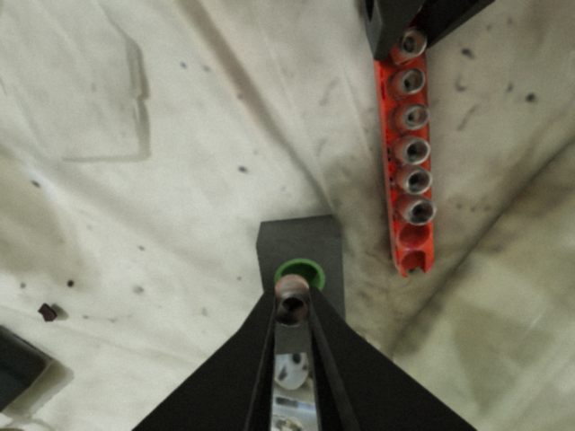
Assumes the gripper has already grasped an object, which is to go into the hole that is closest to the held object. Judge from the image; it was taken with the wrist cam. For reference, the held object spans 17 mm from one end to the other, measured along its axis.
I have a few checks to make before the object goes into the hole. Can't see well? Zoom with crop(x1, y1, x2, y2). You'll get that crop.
crop(230, 220, 360, 350)
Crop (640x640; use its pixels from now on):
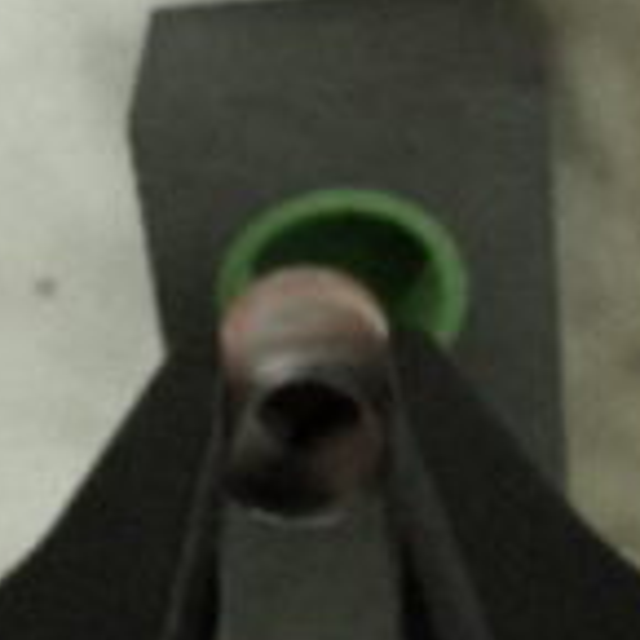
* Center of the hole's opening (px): [341, 296]
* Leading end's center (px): [305, 343]
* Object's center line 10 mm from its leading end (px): [308, 399]
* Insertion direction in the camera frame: [0.00, -0.35, 0.94]
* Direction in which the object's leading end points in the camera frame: [-0.01, -0.17, 0.98]
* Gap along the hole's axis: 10.3 mm
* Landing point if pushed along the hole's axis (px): [303, 276]
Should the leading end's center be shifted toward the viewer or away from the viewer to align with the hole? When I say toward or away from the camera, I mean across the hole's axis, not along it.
Away
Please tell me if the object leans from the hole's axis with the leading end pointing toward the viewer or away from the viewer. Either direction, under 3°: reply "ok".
Away
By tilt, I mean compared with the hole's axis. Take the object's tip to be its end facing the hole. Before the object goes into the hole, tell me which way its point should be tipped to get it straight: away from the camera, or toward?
Toward
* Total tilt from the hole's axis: 10°
